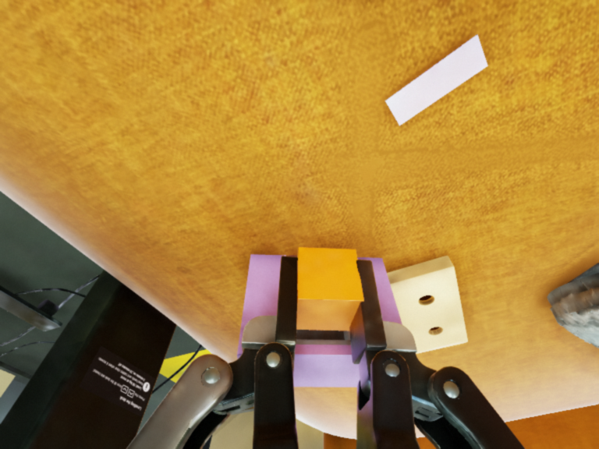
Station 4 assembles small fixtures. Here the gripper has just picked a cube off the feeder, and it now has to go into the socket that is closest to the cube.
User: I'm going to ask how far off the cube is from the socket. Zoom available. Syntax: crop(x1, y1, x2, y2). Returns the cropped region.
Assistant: crop(220, 190, 380, 350)
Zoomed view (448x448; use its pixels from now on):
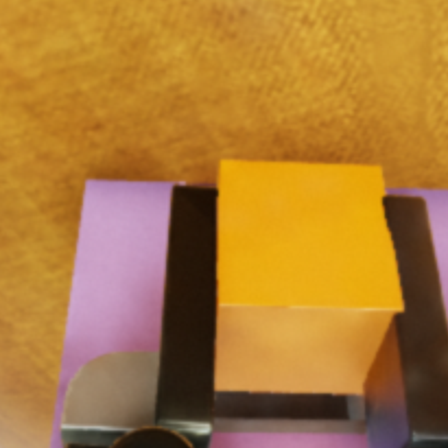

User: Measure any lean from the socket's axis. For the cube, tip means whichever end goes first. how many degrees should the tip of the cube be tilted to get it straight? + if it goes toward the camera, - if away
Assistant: +5°

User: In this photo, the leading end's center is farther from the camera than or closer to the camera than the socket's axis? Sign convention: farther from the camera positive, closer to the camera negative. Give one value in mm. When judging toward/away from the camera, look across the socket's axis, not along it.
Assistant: -4.1

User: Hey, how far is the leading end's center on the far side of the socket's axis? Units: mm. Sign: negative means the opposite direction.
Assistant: -4.1

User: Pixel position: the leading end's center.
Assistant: x=286, y=319

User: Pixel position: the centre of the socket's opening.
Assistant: x=280, y=344

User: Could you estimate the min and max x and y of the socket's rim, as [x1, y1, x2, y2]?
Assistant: [200, 278, 370, 420]

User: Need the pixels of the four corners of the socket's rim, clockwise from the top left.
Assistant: x=200, y=278, x=348, y=281, x=370, y=420, x=201, y=418

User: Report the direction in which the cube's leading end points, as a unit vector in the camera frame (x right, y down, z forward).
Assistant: [-0.06, 0.69, 0.72]

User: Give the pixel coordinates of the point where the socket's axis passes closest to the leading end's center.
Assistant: x=288, y=299

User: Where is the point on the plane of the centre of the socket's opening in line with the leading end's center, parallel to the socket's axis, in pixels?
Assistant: x=278, y=365

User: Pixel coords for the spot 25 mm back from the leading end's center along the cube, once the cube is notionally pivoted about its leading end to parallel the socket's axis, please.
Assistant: x=305, y=217
